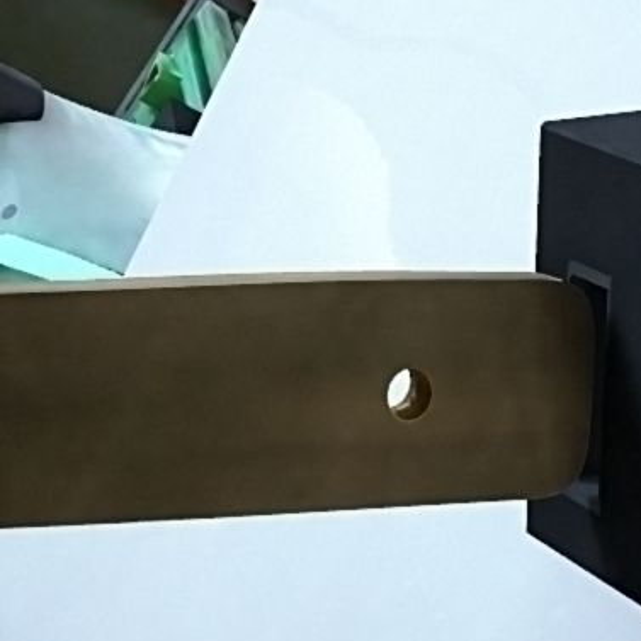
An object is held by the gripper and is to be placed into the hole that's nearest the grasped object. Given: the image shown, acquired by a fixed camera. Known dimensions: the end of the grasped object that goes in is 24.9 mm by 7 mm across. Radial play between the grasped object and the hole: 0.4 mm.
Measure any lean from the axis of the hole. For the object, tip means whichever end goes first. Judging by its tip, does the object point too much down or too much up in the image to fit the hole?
down
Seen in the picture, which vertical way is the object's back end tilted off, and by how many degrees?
Up, 9°
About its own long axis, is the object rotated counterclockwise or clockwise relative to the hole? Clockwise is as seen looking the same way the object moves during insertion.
Counterclockwise
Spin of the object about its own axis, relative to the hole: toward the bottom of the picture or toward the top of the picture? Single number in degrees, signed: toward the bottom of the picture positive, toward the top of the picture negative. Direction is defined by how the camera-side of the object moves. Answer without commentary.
-7
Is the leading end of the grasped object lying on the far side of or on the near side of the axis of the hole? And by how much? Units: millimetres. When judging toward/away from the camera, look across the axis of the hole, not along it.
Near side, 1 mm
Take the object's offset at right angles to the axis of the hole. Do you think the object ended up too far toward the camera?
Yes
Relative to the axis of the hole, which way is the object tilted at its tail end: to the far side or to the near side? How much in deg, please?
Far side, 7°
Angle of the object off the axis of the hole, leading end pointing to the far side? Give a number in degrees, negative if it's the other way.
-7
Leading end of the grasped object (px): (579, 383)
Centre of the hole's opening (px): (583, 387)
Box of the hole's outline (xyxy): [559, 271, 608, 501]
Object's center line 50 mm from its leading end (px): (140, 399)
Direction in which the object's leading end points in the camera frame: [0.88, -0.02, 0.48]
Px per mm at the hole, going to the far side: 4.9
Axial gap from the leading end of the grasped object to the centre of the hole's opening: 1 mm
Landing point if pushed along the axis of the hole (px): (586, 381)
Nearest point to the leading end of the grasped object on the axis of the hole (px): (575, 388)
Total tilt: 11°
